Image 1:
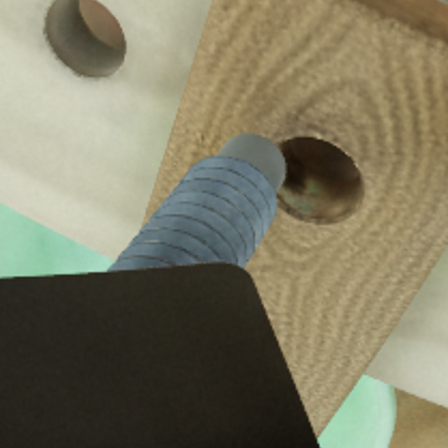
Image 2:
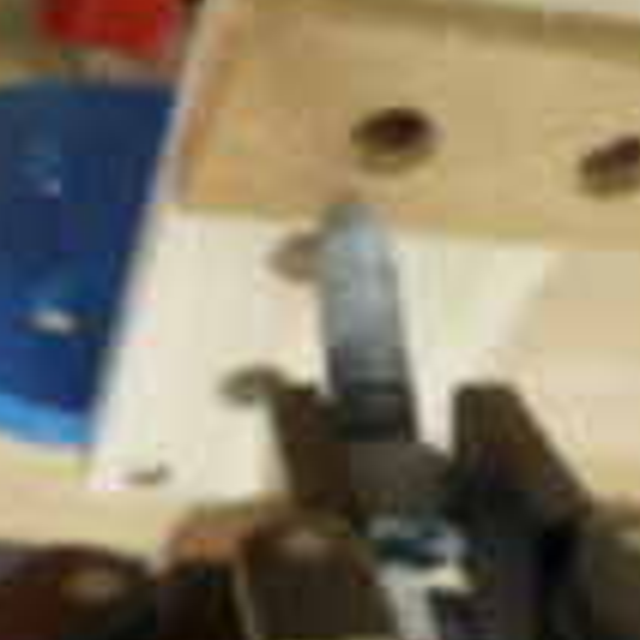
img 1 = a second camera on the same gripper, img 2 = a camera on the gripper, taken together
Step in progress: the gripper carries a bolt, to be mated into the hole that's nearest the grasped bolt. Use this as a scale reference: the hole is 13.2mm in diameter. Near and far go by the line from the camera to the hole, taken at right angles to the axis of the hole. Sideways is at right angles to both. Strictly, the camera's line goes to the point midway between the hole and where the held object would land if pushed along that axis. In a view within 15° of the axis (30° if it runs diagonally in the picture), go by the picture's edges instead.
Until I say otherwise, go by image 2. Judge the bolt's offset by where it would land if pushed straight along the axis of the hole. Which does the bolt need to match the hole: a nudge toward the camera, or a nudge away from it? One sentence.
It needs a nudge toward the camera.
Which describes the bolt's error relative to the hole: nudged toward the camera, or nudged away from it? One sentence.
It's nudged away from the camera.
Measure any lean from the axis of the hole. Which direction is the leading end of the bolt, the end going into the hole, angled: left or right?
right
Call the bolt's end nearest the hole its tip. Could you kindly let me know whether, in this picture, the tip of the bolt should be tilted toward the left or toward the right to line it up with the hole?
The tip should be tilted toward the left.
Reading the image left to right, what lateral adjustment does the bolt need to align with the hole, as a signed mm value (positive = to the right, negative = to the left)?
+8 mm
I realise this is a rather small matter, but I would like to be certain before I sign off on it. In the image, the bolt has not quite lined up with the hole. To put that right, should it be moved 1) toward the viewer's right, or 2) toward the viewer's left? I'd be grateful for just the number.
1
